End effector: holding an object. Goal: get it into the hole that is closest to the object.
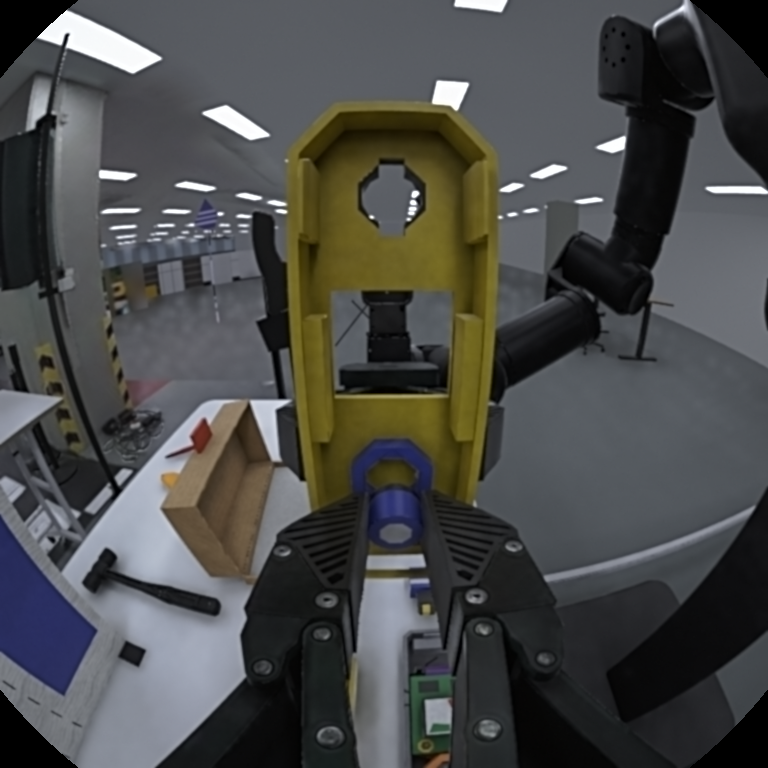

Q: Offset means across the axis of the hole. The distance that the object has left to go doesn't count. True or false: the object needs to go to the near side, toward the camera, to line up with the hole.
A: True
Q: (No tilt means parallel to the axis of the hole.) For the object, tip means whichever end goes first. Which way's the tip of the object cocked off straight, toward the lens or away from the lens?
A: Toward
